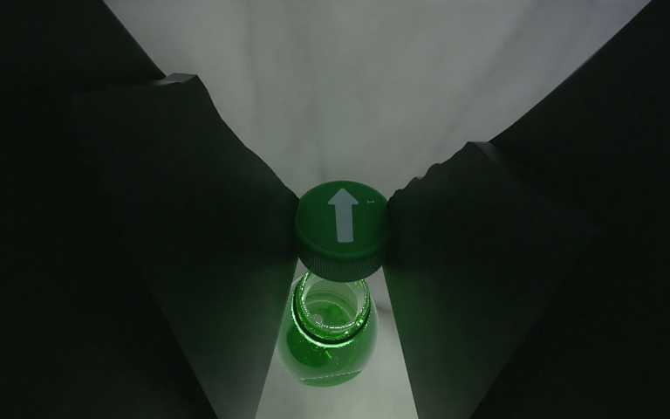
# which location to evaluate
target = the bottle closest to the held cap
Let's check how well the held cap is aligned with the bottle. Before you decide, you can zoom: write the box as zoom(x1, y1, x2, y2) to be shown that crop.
zoom(250, 160, 480, 390)
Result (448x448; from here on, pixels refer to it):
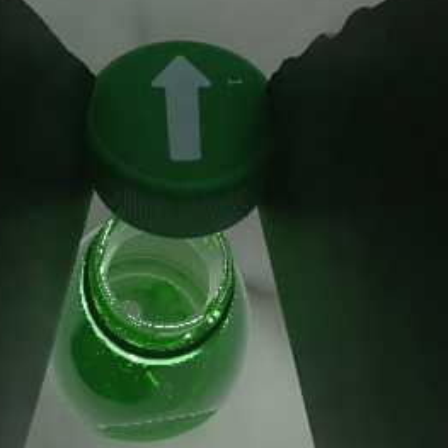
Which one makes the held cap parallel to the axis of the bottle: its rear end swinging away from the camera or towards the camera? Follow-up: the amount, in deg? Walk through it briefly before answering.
If it were straight, the held cap would be seen about 26° from end-on
It's seen about 35° from end-on
Its rear end leans 35 - 26 = 9° away from the camera, so its lower end points towards the camera
=> 9° towards
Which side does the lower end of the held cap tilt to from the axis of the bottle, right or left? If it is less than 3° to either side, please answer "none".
right
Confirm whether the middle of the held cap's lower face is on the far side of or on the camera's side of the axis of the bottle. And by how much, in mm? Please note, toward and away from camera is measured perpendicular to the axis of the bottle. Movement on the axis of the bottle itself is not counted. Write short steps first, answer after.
Lower end at [179, 154], bottle at [164, 258]
Gap along the axis ≈ 19.1 mm
Pushed straight on, it lands at [169, 196]
Its miss has a component of 61.2 px away from the camera
Scale that way ≈ 5.19 px/mm
Offset = 61.2 / 5.19 = 11.8 mm
=> 11.8 mm to the far side
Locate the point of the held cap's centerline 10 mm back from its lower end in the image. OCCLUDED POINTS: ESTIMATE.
[181, 116]
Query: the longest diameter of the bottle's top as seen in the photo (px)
139
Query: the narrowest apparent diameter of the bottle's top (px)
134
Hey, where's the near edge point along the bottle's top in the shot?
[145, 330]
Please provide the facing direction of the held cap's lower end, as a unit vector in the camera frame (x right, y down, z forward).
[-0.01, 0.66, 0.75]
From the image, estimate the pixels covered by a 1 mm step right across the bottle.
5.5
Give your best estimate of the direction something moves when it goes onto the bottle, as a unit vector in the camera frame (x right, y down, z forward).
[-0.08, 0.52, 0.85]
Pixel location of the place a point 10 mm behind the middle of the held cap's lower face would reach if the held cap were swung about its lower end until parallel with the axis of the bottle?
[186, 125]
